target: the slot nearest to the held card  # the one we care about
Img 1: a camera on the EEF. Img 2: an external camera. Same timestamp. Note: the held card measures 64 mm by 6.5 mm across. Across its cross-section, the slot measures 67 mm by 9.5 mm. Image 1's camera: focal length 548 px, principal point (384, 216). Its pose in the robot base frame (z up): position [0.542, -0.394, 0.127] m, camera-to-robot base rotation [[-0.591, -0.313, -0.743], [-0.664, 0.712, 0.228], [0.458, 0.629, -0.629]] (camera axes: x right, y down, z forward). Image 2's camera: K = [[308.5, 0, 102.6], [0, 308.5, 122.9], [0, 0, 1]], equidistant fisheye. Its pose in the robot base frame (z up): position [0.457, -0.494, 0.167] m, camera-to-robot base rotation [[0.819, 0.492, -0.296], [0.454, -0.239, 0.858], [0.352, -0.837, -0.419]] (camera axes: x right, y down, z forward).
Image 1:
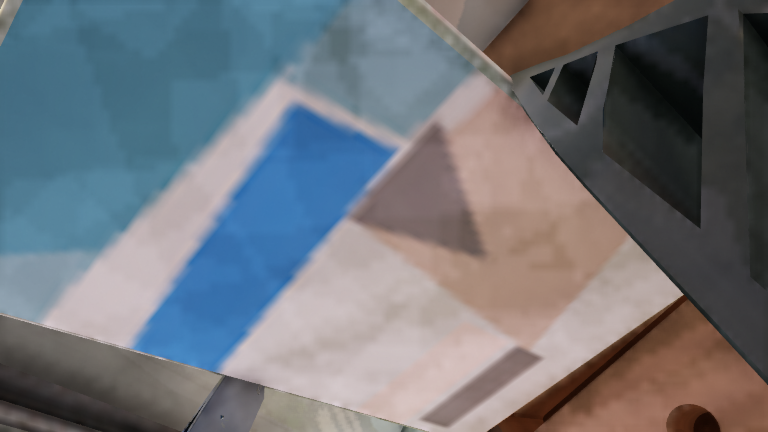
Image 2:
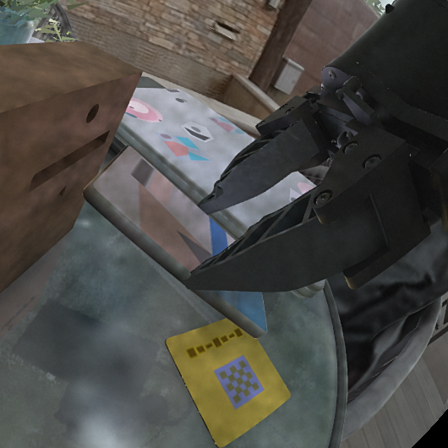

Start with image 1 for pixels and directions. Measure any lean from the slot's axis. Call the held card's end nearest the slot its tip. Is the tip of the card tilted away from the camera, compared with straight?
No
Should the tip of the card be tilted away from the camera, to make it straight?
Yes
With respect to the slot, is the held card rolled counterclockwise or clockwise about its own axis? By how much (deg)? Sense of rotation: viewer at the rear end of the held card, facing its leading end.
8 degrees clockwise
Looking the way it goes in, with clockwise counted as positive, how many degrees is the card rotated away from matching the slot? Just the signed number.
+8
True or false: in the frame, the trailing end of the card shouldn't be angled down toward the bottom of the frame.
False
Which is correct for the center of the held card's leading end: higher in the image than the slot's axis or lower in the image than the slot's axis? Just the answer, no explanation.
lower
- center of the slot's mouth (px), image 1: (607, 338)
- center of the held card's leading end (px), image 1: (574, 355)
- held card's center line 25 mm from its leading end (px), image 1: (499, 318)
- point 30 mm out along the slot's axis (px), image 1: (561, 314)
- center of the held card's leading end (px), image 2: (108, 164)
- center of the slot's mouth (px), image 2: (75, 156)
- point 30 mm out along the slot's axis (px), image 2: (129, 191)
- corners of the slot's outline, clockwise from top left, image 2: (33, 175), (110, 129), (104, 143), (27, 193)
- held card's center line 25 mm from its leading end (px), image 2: (147, 199)
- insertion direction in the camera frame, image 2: [-0.82, -0.49, 0.30]
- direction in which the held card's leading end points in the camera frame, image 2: [-0.74, -0.67, 0.12]
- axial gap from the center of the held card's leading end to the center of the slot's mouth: 14.2 mm
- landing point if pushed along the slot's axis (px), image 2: (83, 148)
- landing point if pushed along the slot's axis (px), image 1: (595, 363)
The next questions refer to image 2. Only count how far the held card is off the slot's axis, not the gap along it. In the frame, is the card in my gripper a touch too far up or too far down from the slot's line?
up
